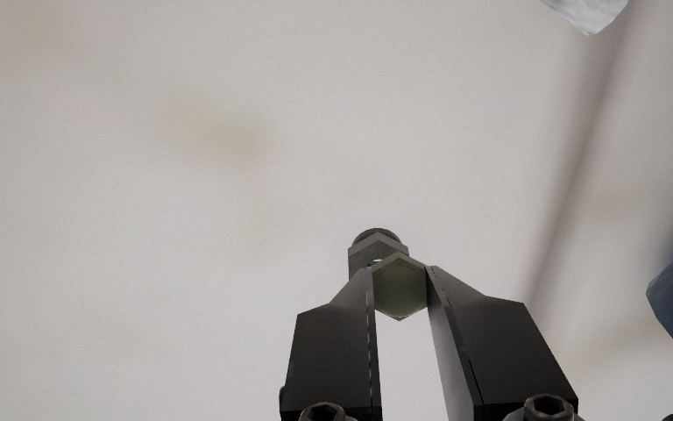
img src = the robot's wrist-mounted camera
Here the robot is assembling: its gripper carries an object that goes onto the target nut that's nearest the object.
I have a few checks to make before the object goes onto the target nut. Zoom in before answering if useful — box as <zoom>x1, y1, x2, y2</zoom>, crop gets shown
<zoom>330, 150, 510, 330</zoom>
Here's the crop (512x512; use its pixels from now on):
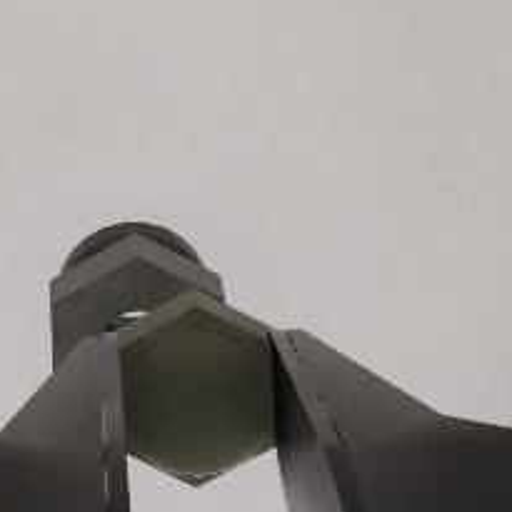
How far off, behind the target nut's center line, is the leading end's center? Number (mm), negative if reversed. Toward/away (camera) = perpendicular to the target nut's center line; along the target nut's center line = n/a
-1.7
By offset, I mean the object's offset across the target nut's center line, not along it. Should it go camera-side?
No.
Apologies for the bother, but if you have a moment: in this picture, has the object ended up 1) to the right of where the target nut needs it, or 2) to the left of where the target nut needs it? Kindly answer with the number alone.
1
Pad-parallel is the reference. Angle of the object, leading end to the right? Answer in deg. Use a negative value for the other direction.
0
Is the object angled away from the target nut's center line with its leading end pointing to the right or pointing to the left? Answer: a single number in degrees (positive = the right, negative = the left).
0
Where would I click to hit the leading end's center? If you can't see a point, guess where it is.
(192, 374)
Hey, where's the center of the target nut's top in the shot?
(139, 351)
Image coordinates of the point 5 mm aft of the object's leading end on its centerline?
(197, 405)
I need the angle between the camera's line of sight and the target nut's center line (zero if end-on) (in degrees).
26
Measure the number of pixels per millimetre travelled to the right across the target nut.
12.5
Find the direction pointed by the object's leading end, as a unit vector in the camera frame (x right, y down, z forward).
[0.02, -0.35, 0.94]
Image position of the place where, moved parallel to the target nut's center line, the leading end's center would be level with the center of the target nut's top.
(184, 326)
